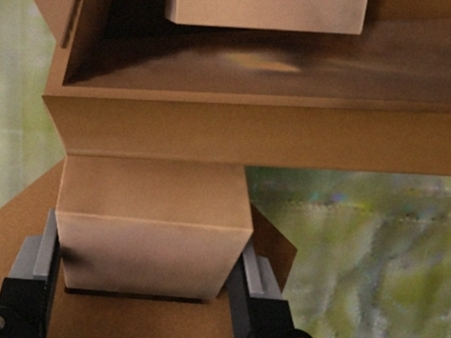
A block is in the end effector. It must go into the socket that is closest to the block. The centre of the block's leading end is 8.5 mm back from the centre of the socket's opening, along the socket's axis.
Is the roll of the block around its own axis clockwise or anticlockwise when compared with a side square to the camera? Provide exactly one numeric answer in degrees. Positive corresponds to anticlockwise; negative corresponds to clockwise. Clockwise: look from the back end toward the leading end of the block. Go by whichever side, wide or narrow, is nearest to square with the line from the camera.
+8.6
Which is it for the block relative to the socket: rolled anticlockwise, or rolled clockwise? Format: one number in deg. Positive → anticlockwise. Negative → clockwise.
-0.3
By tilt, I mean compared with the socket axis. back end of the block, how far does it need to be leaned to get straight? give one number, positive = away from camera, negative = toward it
+15.4°
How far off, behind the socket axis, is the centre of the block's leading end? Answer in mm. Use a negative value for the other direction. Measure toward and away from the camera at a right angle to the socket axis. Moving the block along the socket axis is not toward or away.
-0.1
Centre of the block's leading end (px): (143, 224)
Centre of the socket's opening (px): (141, 237)
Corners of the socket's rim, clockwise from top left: (82, 185), (200, 194), (216, 304), (63, 296)
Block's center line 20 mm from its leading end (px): (148, 201)
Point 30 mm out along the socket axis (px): (149, 187)
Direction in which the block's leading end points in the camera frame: [-0.11, 0.63, 0.77]
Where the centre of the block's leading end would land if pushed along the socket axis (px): (141, 238)
